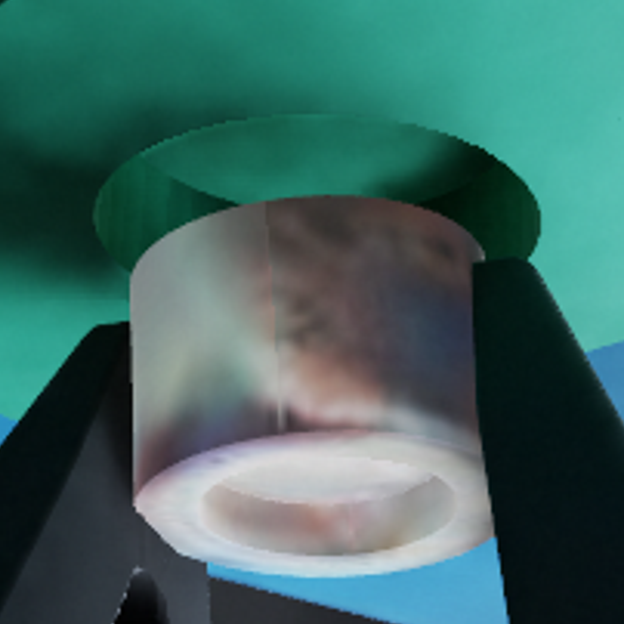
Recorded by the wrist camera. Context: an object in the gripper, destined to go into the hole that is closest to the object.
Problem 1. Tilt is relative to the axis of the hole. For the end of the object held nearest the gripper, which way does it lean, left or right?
right

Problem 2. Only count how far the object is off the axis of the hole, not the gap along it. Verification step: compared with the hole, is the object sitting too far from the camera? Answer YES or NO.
YES
